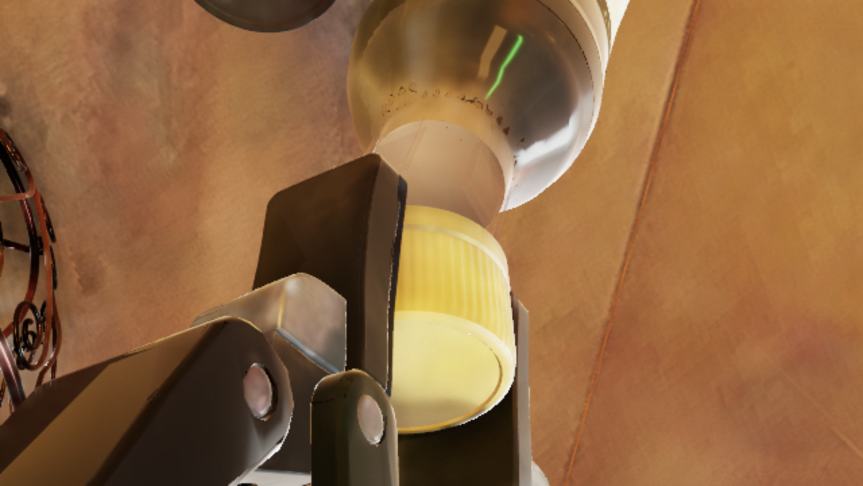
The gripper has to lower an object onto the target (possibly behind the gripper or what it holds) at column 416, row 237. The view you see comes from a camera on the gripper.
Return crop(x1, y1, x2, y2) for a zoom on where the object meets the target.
crop(250, 80, 630, 460)
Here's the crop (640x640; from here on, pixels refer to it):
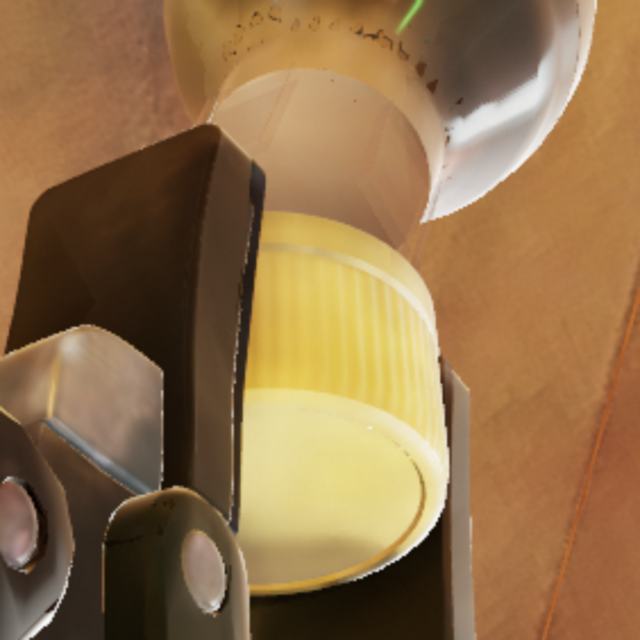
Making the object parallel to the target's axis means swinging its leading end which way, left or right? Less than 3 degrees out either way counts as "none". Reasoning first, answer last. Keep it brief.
Leading end at (259, 332)
20 mm back along its center line: (262, 505)
If it were straight, that would be at (209, 468)
The difference has a component of 62.6 px right
At about 11.54 px/mm, that's 62.6 / 11.54 = 5.4 mm
Its rear end leans asin(5.4 / 20) = 16° that way, so its leading end points left
Answer: Right
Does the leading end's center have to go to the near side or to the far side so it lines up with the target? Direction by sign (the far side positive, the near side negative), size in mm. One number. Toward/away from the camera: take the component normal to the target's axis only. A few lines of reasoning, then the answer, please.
Leading end at (259, 332), target at (280, 265)
Gap along the axis ≈ 8.3 mm
Pushed straight on, it lands at (276, 284)
Its miss has a component of 19.1 px to the far side
Scale that way ≈ 8.1 px/mm
Offset = 19.1 / 8.1 = 2.4 mm
Answer: -2.4
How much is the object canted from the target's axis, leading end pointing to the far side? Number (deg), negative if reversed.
-9
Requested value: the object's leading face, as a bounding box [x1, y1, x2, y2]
[83, 210, 433, 436]
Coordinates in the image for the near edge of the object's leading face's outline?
(311, 212)
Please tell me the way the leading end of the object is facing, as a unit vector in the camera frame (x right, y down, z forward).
[-0.03, -0.73, 0.68]
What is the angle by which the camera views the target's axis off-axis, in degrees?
36
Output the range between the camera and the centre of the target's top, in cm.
16.0 cm
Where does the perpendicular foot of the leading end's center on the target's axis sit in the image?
(263, 313)
